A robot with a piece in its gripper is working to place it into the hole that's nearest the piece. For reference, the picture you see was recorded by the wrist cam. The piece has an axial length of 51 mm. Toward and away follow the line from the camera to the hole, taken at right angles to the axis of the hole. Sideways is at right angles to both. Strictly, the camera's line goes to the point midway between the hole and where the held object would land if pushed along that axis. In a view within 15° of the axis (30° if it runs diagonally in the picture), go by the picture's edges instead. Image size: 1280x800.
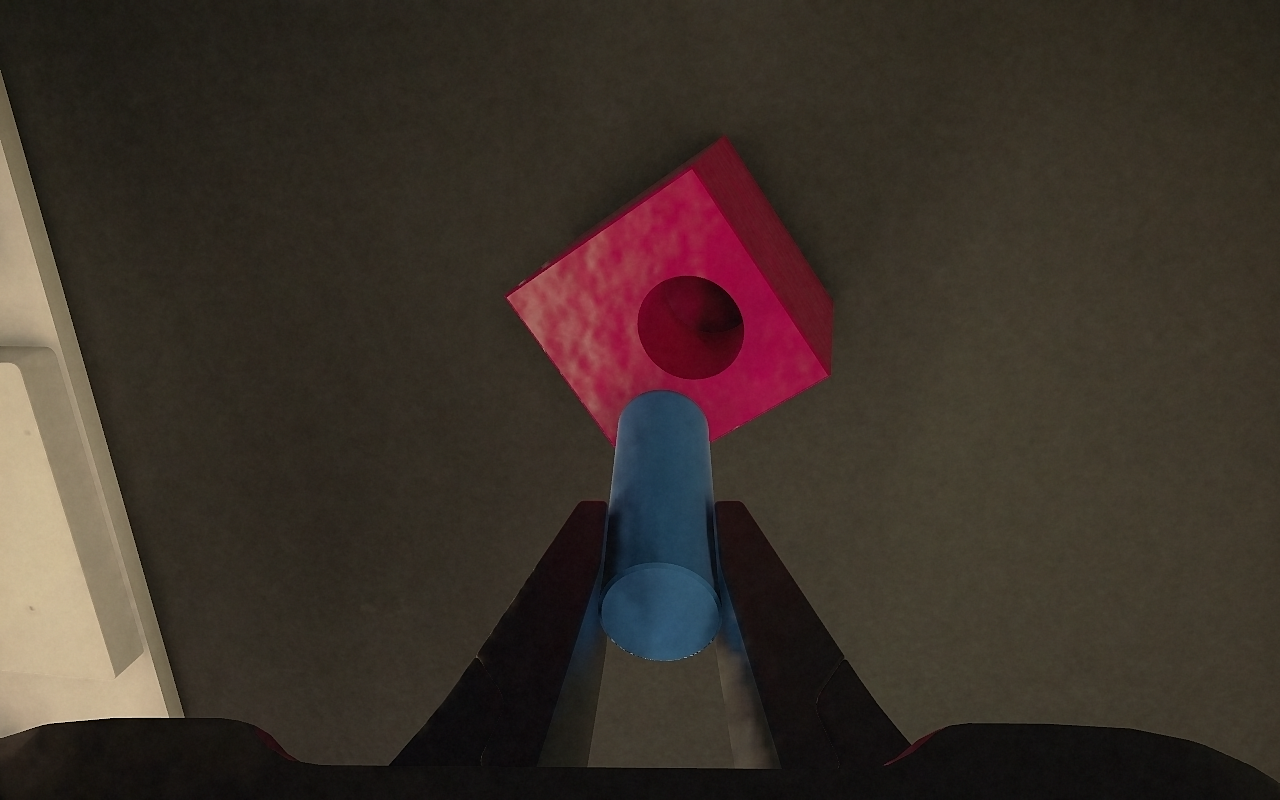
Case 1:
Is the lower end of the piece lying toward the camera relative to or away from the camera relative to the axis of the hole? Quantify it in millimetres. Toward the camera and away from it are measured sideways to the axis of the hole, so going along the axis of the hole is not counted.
12.4 mm away
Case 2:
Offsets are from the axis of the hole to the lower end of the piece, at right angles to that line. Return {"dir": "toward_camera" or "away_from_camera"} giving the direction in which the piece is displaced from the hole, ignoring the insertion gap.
{"dir": "away_from_camera"}
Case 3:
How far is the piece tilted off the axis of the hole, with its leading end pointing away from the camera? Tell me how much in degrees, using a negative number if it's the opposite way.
-1
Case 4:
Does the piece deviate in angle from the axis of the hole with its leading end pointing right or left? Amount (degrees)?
11 degrees left
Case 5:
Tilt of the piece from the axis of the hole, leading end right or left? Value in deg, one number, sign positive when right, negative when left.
-11
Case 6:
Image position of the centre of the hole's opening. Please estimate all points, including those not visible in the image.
(690, 328)
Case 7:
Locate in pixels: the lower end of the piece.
(663, 429)
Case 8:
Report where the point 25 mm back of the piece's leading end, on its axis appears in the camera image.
(661, 506)
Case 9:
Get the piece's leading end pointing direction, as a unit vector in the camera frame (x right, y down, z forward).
[0.03, -0.45, 0.89]
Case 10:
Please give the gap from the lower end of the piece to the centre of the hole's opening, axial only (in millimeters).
19.9
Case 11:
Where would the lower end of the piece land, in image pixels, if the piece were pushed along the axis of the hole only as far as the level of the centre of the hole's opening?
(680, 389)
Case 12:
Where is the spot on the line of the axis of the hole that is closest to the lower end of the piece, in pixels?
(673, 362)
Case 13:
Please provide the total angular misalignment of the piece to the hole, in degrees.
11
